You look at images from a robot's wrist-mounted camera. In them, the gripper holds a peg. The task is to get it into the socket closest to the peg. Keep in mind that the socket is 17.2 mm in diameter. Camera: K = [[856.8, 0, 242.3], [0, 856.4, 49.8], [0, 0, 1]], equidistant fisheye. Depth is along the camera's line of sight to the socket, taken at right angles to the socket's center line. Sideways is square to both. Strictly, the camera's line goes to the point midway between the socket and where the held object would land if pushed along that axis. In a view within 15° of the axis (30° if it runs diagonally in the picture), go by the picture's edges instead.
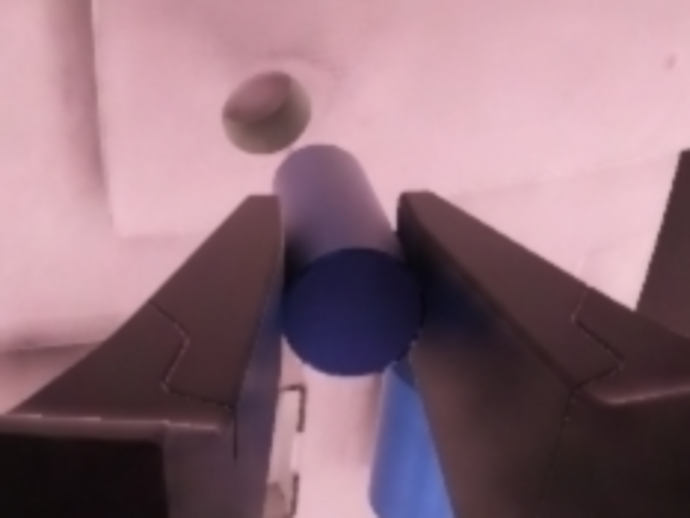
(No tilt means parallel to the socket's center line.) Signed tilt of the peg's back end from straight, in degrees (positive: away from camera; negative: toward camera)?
-21°
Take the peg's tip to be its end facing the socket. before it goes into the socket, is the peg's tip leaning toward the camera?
no
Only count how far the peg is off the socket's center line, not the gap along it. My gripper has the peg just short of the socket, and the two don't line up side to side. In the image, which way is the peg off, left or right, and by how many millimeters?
Right, 1 mm
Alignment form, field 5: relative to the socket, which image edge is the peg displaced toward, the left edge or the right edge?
Right edge
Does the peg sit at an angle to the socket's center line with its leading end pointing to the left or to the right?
Right
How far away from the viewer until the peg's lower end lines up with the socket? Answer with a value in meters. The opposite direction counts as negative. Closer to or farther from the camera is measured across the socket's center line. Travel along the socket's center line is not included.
-0.003
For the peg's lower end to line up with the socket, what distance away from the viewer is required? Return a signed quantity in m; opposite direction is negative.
-0.003
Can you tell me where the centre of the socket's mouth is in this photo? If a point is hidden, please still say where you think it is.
[267, 114]
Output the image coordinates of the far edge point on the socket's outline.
[287, 147]
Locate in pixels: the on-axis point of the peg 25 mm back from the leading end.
[333, 240]
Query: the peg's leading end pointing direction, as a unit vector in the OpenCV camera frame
[0.01, -0.12, 0.99]
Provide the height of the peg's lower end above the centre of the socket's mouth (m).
0.024
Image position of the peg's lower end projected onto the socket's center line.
[306, 179]
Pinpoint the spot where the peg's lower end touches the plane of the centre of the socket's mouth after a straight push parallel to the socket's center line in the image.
[279, 123]
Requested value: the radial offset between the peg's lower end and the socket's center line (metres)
0.003
